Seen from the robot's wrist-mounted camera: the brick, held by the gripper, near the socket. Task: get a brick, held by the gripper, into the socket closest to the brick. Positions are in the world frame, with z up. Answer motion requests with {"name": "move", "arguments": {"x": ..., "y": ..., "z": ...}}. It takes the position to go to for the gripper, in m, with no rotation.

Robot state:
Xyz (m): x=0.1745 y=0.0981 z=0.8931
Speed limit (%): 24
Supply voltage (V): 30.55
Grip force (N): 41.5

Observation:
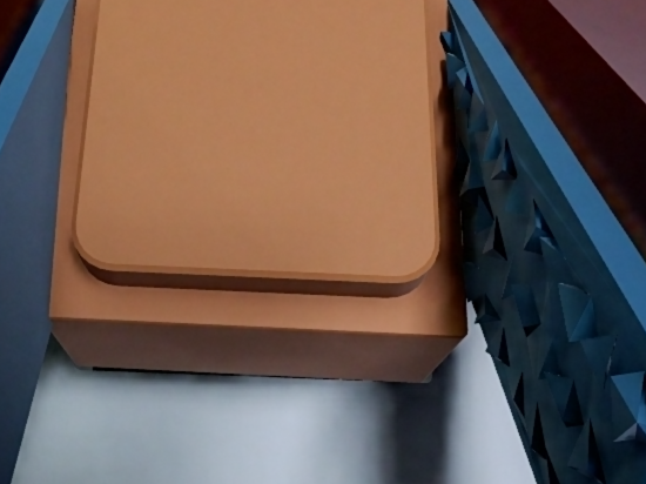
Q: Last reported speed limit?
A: 24%
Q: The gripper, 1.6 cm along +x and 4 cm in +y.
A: {"name": "move", "arguments": {"x": 0.1905, "y": 0.1381, "z": 0.8931}}
